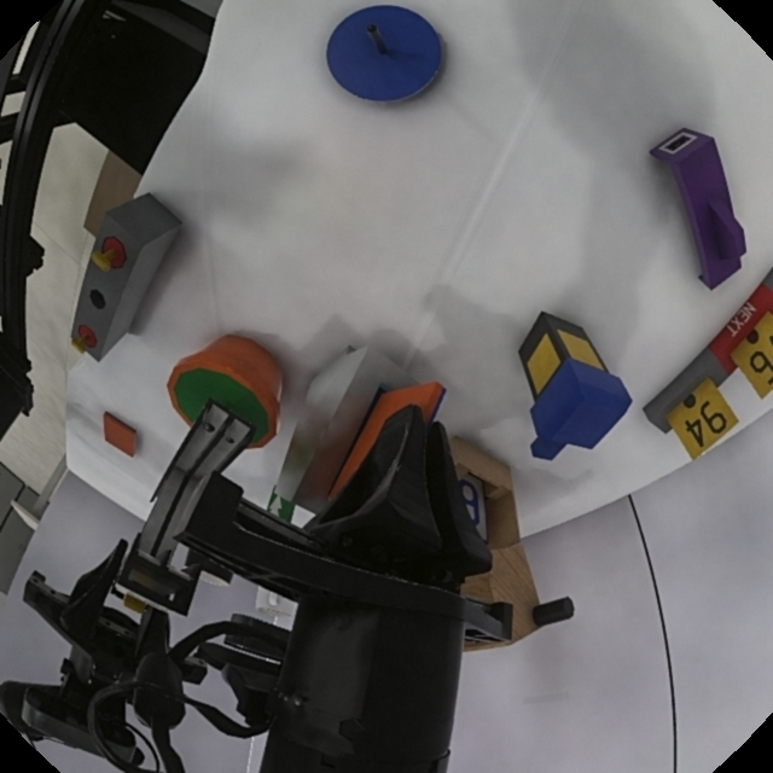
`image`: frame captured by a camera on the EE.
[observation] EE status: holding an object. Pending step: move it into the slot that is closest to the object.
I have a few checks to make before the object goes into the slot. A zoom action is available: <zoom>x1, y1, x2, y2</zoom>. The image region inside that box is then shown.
<zoom>280, 330, 520, 570</zoom>
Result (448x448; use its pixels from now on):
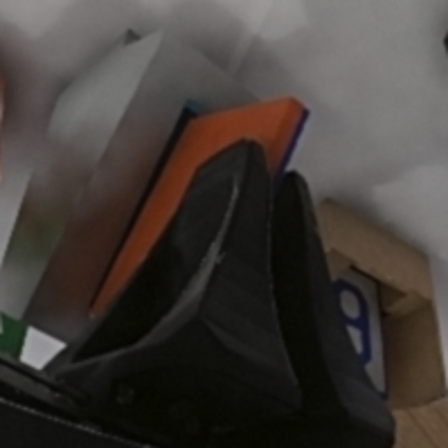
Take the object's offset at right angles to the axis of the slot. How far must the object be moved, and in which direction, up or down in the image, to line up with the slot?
3 mm up
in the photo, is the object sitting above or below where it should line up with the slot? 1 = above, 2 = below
2
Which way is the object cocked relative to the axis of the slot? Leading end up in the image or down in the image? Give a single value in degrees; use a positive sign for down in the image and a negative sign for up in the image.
1
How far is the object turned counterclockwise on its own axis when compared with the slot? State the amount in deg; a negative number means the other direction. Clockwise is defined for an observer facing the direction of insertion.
-2
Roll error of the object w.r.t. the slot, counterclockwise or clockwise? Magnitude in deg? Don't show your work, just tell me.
clockwise, 2°
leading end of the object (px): [150, 218]
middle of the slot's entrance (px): [149, 209]
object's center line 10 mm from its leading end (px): [167, 219]
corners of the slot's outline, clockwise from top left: [185, 105], [204, 119], [111, 319], [88, 307]
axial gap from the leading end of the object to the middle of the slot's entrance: 0.0 cm
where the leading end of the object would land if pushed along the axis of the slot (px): [149, 218]
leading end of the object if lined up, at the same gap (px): [149, 209]
